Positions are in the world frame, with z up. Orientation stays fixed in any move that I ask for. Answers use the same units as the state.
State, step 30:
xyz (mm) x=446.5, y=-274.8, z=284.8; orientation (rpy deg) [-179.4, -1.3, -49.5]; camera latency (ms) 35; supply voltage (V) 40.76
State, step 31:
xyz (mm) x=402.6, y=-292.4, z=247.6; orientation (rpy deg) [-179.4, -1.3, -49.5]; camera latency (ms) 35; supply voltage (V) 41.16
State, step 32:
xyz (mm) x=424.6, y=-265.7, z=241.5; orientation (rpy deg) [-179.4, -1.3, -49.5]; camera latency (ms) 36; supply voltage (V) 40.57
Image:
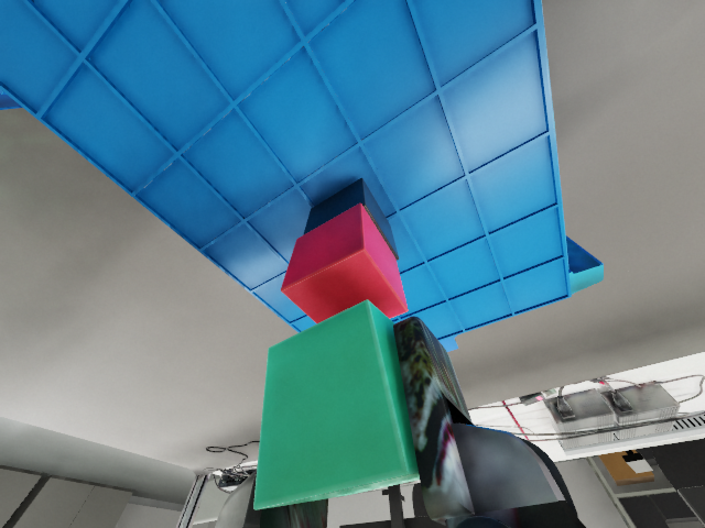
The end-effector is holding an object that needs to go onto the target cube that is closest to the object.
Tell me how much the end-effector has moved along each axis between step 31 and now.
x=22.0, y=26.7, z=-6.1
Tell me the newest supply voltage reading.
40.57 V
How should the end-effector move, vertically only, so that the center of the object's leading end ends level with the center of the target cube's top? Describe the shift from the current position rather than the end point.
x=0.0, y=0.0, z=-16.9
